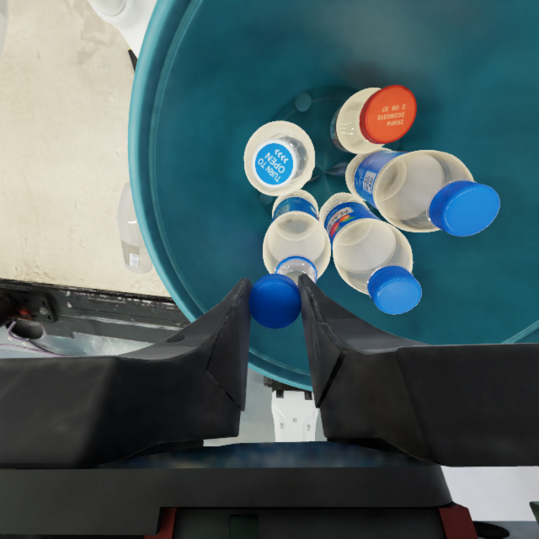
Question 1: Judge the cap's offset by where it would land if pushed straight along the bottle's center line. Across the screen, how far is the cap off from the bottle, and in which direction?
12.9 mm to the left

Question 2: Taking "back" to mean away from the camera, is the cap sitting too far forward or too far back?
too far forward

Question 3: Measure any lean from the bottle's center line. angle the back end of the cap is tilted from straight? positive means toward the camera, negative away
+14°

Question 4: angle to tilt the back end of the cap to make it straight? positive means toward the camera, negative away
-14°

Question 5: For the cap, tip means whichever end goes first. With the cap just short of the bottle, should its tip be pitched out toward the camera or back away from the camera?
Out toward the camera
